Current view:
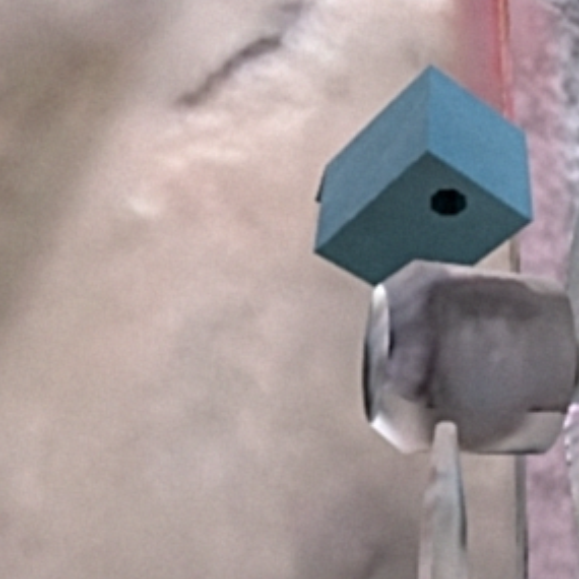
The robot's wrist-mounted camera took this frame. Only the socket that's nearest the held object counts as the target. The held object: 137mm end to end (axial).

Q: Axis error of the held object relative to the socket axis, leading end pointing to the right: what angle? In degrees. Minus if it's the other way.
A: 0
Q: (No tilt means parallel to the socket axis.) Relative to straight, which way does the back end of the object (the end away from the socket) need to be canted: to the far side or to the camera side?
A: Camera side
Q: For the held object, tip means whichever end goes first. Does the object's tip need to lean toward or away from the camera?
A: It needs to lean away from the camera.
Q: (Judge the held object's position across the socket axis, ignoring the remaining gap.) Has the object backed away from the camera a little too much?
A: No
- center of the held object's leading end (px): [446, 427]
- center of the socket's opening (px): [448, 202]
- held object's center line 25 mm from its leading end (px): [443, 544]
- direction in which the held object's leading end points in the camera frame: [0.02, -0.84, 0.54]
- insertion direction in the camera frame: [0.02, -0.81, 0.59]
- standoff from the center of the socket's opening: 71.7 mm
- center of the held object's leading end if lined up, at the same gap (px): [446, 445]
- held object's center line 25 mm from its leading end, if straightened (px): [445, 541]
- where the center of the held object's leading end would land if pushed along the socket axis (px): [448, 183]
